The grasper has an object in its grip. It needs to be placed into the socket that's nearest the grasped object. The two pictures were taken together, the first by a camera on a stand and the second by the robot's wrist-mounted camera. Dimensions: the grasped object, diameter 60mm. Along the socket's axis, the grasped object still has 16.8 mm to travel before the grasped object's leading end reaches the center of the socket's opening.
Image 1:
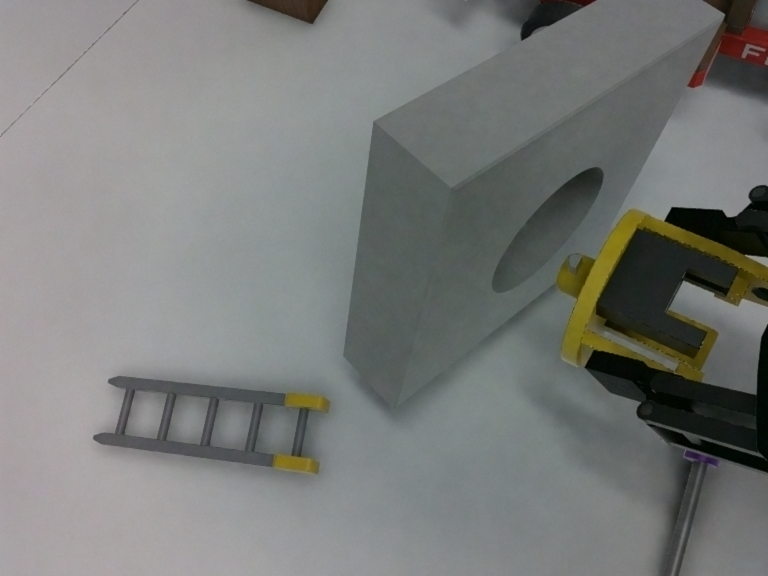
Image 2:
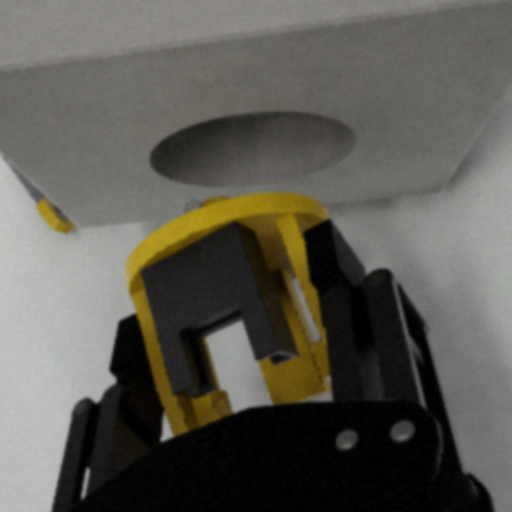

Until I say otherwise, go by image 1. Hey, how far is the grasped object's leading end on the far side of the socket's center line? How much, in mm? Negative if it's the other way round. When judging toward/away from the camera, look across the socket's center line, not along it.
-11
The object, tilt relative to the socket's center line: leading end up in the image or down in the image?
Down
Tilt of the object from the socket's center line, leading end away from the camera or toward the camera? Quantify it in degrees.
Toward, 1°
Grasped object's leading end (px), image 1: (563, 269)
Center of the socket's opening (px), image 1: (548, 232)
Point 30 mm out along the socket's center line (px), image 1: (608, 282)
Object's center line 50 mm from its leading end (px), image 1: (696, 328)
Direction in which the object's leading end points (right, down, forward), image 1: [-0.82, -0.41, 0.39]
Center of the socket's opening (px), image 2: (250, 154)
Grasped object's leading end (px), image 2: (212, 207)
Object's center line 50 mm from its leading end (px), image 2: (265, 368)
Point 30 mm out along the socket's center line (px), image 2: (260, 250)
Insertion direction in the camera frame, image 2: [-0.04, -0.96, 0.29]
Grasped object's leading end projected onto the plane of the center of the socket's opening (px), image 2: (208, 154)
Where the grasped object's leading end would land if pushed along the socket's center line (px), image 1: (529, 241)
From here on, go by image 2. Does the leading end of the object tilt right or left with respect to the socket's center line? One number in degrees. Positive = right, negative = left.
-13
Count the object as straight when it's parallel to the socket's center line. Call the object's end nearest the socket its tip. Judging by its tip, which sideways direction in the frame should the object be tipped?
Right
